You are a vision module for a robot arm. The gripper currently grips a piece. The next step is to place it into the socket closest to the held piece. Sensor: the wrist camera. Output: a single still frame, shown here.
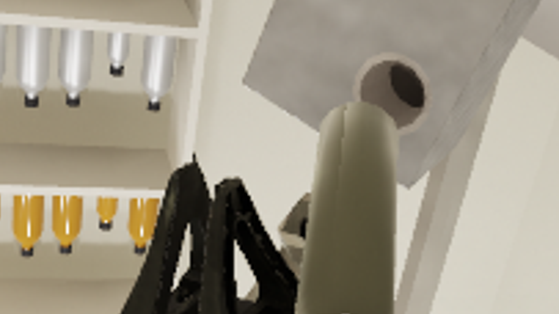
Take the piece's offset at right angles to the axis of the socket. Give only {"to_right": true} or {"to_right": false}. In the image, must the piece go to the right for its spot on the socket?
{"to_right": false}
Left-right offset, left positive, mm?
-7 mm
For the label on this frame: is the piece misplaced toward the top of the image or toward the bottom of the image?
Top
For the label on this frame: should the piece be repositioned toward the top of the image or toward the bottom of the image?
Bottom
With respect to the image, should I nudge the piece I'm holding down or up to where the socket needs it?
down
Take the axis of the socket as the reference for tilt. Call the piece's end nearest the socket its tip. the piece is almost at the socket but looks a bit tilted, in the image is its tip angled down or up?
its tip is angled up.
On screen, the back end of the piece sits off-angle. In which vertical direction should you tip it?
Up
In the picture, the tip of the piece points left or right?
left
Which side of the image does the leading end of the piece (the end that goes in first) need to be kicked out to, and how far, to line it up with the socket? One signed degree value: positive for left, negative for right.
-21°
